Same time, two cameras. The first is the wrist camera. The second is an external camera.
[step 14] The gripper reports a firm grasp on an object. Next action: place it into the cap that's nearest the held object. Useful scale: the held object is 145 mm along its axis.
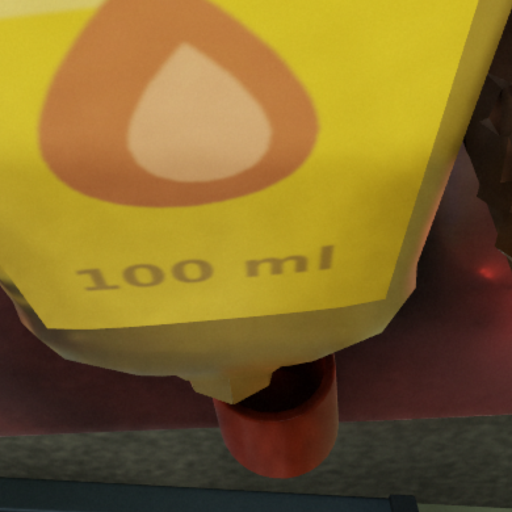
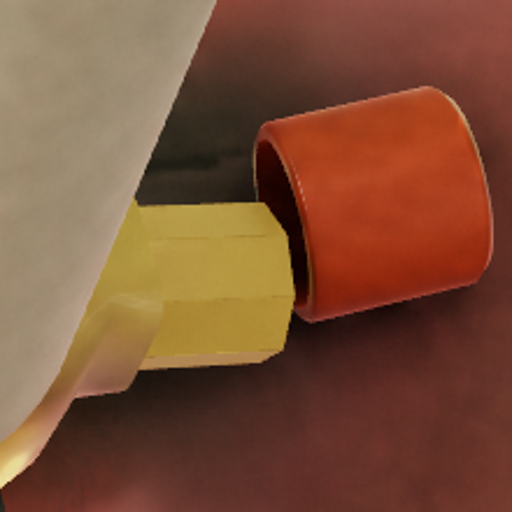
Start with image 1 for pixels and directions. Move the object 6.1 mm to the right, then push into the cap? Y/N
No. Tilt the object's tail end 16° away from the viewer, pivoting on its leading end. Then make that move, and push it straight in.

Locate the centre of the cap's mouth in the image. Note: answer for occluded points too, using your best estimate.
(269, 360)

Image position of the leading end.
(228, 350)

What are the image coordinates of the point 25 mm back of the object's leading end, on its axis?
(217, 291)

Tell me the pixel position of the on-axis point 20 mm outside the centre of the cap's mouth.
(257, 282)

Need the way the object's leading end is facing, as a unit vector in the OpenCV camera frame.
[0.13, 0.59, 0.80]

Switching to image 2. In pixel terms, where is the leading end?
(261, 282)

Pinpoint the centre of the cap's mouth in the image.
(282, 224)

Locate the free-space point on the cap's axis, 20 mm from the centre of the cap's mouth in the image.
(87, 269)

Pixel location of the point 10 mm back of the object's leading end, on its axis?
(167, 286)

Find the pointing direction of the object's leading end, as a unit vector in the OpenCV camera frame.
[0.89, -0.01, 0.45]

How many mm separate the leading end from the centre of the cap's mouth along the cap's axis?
4.1 mm

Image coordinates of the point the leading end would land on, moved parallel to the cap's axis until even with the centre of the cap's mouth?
(301, 273)

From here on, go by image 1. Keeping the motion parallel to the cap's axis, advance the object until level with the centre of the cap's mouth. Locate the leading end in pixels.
(231, 365)
